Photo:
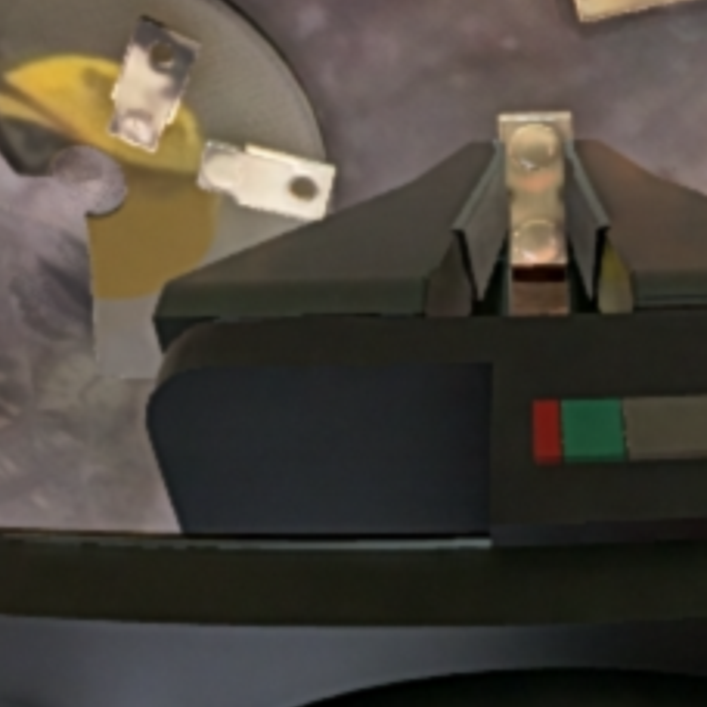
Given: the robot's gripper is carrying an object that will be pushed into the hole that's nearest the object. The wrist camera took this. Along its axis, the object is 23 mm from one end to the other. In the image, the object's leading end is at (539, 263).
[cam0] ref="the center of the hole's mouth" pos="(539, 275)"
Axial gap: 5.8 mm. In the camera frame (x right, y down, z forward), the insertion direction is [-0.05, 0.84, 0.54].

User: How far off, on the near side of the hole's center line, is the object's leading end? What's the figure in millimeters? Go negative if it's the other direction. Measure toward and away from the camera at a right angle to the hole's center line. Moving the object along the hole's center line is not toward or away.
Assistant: +5
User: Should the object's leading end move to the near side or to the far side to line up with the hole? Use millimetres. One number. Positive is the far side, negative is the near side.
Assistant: +5
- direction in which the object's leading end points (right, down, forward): [-0.02, 0.84, 0.55]
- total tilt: 2°
